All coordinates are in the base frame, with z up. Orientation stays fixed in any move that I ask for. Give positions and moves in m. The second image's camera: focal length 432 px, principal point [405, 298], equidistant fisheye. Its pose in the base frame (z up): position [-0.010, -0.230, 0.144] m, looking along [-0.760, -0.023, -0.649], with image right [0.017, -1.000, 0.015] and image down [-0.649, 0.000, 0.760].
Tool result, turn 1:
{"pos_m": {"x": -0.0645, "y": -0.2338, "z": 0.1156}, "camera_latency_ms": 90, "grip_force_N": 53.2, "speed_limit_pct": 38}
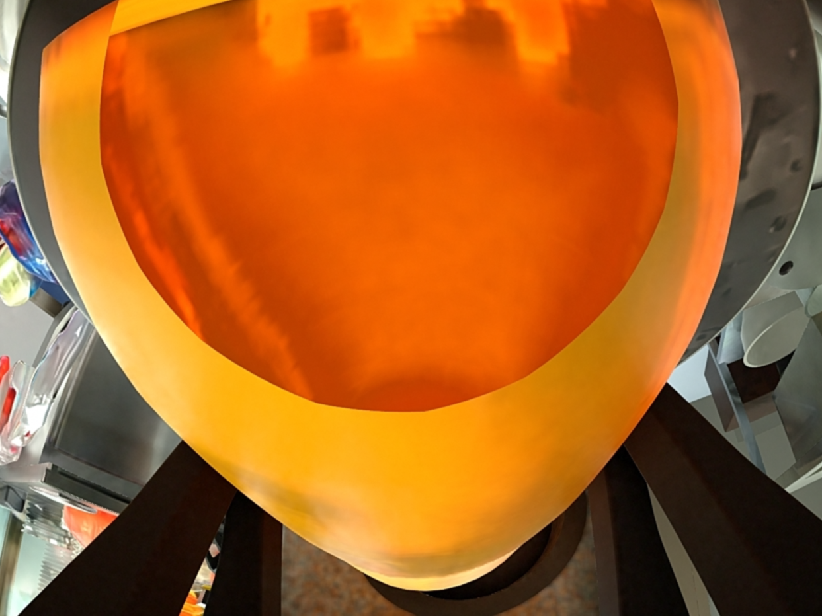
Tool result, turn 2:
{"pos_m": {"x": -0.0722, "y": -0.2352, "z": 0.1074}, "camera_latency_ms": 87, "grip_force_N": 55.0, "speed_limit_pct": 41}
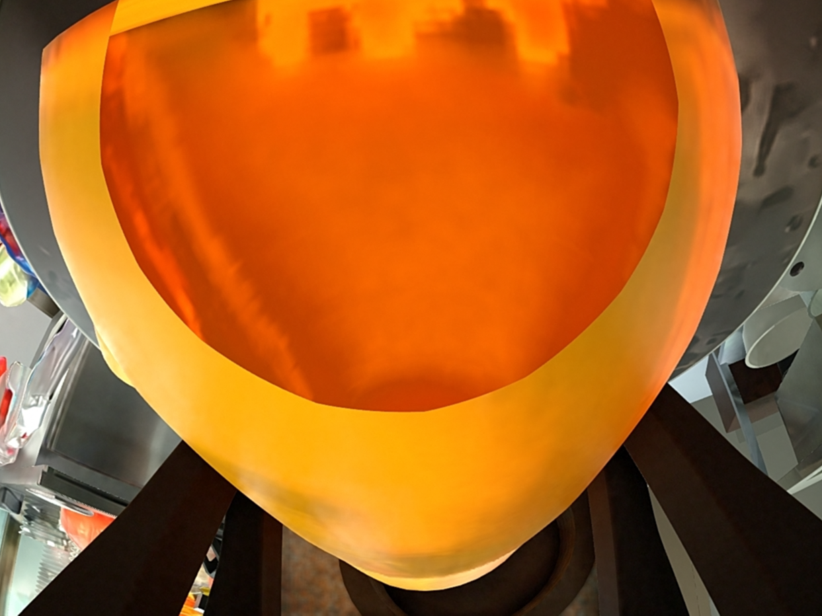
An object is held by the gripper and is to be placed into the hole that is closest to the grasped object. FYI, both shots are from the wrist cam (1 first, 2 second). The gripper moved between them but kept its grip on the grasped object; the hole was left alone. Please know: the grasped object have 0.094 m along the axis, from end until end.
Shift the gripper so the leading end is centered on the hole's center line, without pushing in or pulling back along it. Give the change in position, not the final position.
{"x": 0.0010, "y": -0.0070, "z": 0.0082}

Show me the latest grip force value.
55.0 N

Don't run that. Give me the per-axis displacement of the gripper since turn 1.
{"x": -0.0077, "y": -0.0014, "z": -0.0082}
